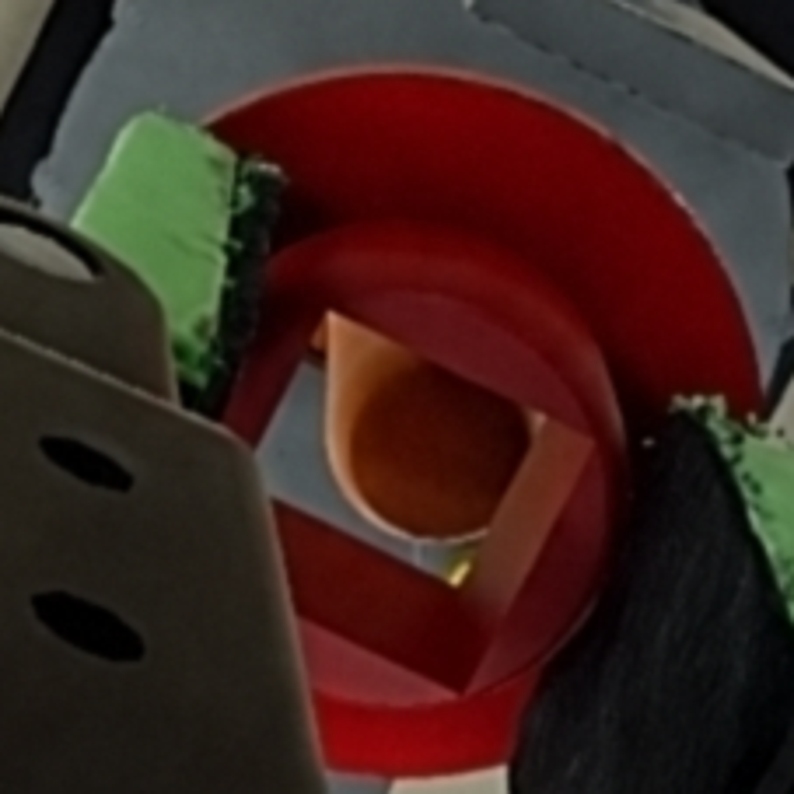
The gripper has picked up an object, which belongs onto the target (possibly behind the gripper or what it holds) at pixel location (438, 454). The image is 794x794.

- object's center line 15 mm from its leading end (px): (395, 498)
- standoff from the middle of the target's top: 11.5 mm
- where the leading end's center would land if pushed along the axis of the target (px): (393, 361)
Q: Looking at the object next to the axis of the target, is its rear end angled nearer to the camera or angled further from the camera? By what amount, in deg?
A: further, 1°
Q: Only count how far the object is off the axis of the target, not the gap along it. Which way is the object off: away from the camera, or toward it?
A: toward
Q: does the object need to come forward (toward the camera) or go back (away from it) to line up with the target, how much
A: back, 6.1 mm
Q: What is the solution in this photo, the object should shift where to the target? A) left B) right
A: B
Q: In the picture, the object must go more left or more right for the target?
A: More right
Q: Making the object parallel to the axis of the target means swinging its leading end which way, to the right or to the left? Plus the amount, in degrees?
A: left, 2°
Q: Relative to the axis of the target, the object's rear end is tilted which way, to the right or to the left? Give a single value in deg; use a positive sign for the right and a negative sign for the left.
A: -2
